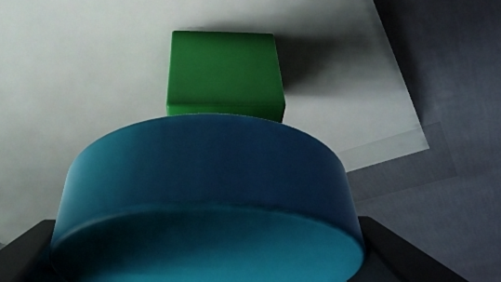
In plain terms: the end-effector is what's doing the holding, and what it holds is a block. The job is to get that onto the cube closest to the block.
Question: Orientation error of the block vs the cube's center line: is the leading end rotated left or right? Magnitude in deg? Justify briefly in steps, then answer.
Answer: Leading end at (206, 193)
10 mm back along its center line: (206, 246)
If it were straight, that would be at (206, 245)
The difference has a component of 0.2 px right
At about 5.73 px/mm, that's 0.2 / 5.73 = 0.0 mm
Its back end leans asin(0.0 / 10) = 0° that way
Answer: 0°
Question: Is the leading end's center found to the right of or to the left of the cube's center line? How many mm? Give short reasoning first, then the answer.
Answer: Leading end at (206, 193), cube at (224, 140)
Gap along the axis ≈ 19.9 mm
Pushed straight on, it lands at (206, 111)
Its miss has a component of 17.2 px left
Scale that way ≈ 4.27 px/mm
Offset = 17.2 / 4.27 = 4.0 mm
Answer: Left, 4.0 mm
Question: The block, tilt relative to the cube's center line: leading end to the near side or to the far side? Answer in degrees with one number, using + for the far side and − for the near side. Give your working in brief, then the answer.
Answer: If it were straight, the block would be seen about 62° from end-on
It's seen about 64° from end-on
Its back end leans 64 - 62 = 2° to the far side, so its leading end points to the near side
Answer: -2
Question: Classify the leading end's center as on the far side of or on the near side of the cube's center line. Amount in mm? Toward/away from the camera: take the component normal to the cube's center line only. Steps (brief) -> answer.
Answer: Leading end at (206, 193), cube at (224, 140)
Gap along the axis ≈ 19.9 mm
Pushed straight on, it lands at (206, 111)
Its miss has a component of 29.4 px to the near side
Scale that way ≈ 2.57 px/mm
Offset = 29.4 / 2.57 = 11.4 mm
Answer: Near side, 11.4 mm
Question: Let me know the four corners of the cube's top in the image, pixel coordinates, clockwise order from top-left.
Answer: (164, 104), (288, 105), (272, 170), (171, 169)
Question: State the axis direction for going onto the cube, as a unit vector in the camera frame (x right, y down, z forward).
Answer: [0.00, -0.73, 0.68]
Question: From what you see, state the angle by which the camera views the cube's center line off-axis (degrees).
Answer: 55°
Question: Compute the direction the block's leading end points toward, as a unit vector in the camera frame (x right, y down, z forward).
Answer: [0.00, -0.75, 0.67]
